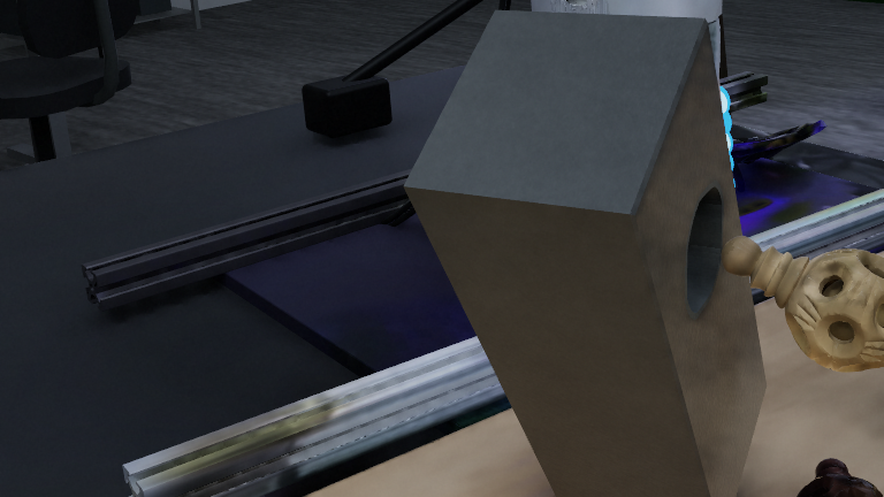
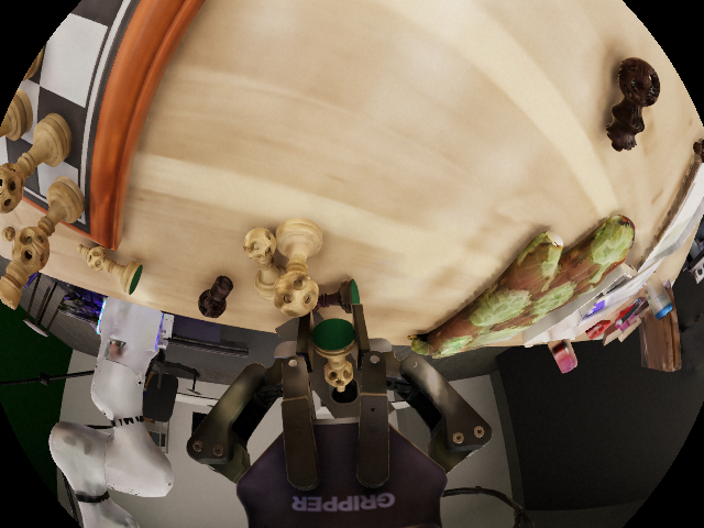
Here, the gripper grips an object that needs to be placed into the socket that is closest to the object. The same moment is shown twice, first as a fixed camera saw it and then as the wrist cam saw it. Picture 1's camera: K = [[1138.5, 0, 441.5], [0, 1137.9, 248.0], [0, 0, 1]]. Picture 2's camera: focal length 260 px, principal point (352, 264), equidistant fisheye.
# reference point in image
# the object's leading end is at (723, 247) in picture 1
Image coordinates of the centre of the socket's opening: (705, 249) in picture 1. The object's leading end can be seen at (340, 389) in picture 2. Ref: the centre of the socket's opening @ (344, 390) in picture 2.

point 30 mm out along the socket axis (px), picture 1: (873, 272)
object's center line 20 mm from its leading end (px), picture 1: (823, 296)
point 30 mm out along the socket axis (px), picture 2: (343, 383)
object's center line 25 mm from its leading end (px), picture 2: (338, 372)
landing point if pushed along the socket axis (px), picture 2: (341, 390)
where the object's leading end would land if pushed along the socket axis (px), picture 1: (709, 245)
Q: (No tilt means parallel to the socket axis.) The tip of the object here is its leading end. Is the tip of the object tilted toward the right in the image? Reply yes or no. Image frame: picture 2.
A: yes
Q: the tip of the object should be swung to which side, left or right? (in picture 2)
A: left
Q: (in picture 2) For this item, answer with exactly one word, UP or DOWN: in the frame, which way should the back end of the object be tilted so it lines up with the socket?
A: DOWN
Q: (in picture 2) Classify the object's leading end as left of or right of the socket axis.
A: left
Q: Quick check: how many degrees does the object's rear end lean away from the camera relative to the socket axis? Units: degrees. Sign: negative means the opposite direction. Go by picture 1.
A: +10
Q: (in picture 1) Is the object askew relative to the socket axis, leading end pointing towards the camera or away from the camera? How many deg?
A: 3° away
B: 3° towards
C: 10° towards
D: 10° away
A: C
